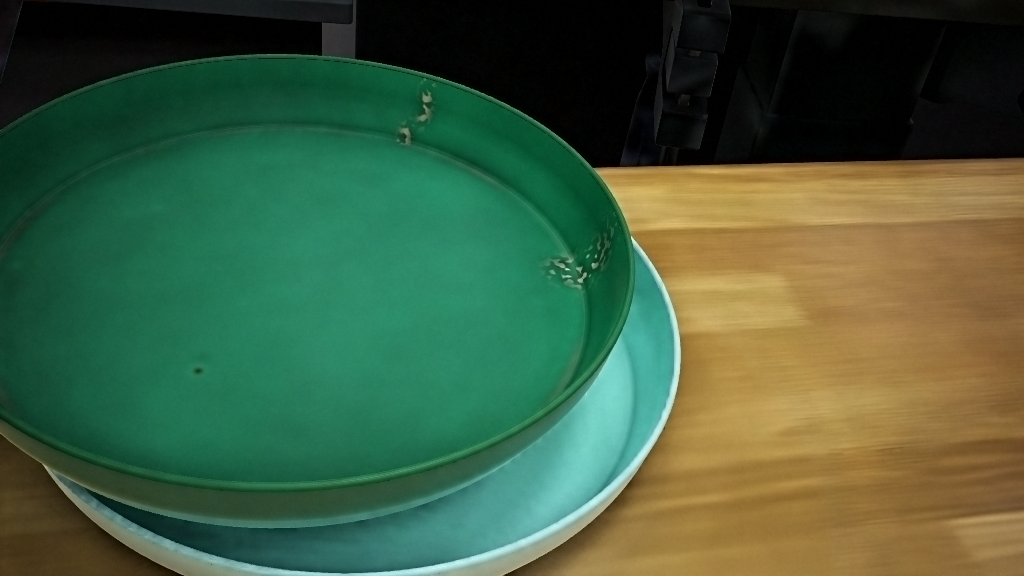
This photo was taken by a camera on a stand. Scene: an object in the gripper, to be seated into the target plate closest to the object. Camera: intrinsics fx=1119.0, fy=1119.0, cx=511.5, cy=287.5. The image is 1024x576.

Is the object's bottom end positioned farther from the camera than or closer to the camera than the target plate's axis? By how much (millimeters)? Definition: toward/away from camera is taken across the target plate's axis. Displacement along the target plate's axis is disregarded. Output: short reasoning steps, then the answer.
Lower end at [294, 289], target plate at [356, 301]
Gap along the axis ≈ 2.2 mm
Pushed straight in, it lands at [295, 295]
Its miss has a component of 6.4 px farther from the camera
Scale that way ≈ 2.35 px/mm
Offset = 6.4 / 2.35 = 2.7 mm
Answer: 2.7 mm farther
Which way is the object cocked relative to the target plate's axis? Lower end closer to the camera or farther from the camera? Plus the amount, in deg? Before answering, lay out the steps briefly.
Lower end at [294, 289]
20 mm back along its center line: [293, 231]
If it were straight, that would be at [293, 232]
The difference has a component of 0.6 px farther from the camera
At about 2.3 px/mm, that's 0.6 / 2.3 = 0.3 mm
Its rear end leans asin(0.3 / 20) = 1° that way, so its lower end points closer to the camera
Answer: 1 deg closer
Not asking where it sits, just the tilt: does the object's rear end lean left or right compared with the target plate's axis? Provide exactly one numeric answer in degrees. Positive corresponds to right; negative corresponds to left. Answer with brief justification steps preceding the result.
Lower end at [294, 289]
20 mm back along its center line: [293, 231]
If it were straight, that would be at [293, 232]
The difference has a component of 0.1 px left
At about 3.82 px/mm, that's 0.1 / 3.82 = 0.0 mm
Its rear end leans asin(0.0 / 20) = 0° that way
Answer: 0
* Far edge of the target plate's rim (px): [351, 126]
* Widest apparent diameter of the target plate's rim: 664 px
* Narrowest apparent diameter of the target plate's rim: 443 px
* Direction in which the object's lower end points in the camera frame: [-0.11, 0.77, 0.63]
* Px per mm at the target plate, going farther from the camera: 2.4
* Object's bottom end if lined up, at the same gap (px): [356, 295]
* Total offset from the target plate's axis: 17.1 mm
